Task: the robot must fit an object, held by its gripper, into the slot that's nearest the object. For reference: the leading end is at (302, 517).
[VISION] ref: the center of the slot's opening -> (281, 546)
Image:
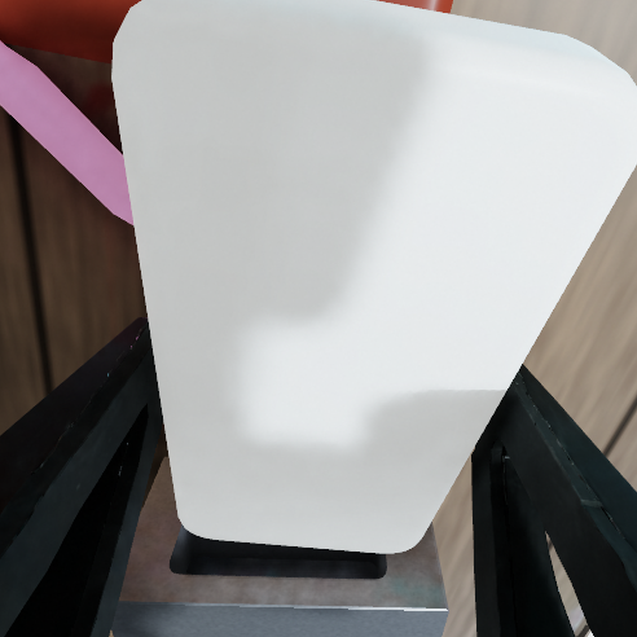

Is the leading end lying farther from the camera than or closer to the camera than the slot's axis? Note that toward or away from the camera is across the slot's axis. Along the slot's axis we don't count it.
closer

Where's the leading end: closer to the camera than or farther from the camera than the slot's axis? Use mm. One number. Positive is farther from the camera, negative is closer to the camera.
-4.6

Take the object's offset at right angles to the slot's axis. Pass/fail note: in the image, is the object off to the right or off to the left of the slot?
Off to the right

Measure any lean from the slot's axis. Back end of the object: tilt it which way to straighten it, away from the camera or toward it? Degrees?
Away from the camera, 13°

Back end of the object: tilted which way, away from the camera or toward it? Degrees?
Toward the camera, 13°

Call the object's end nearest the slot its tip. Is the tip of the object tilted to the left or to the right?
The tip is tilted to the left.

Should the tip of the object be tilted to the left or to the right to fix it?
The tip should be tilted to the right.
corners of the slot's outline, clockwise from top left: (184, 515), (383, 521), (388, 579), (165, 574)
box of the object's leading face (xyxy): [196, 479, 398, 557]
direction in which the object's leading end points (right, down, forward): [-0.15, 0.75, 0.64]
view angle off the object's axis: 24°
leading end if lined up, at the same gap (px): (281, 502)
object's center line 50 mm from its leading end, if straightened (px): (306, 361)
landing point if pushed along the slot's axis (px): (300, 560)
